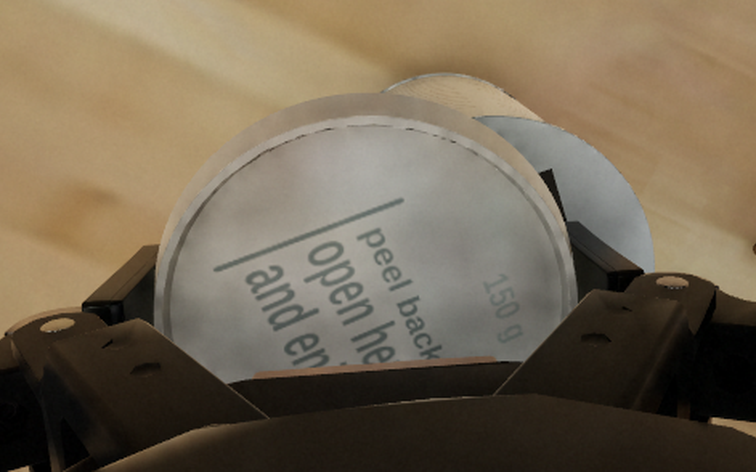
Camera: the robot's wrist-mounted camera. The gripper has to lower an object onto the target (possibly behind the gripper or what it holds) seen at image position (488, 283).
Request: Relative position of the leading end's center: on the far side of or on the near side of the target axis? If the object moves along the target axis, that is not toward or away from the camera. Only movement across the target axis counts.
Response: near side
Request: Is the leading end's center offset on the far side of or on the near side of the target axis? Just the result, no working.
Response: near side
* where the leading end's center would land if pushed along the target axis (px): (366, 258)
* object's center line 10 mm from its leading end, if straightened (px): (368, 320)
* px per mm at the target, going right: 4.5
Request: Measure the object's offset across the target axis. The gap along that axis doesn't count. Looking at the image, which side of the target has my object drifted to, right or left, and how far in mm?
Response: Left, 24.8 mm
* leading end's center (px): (367, 297)
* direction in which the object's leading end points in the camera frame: [-0.06, -0.26, 0.96]
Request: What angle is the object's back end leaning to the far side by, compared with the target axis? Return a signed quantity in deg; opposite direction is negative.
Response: 3.8
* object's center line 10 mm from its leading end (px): (369, 323)
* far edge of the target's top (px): (526, 431)
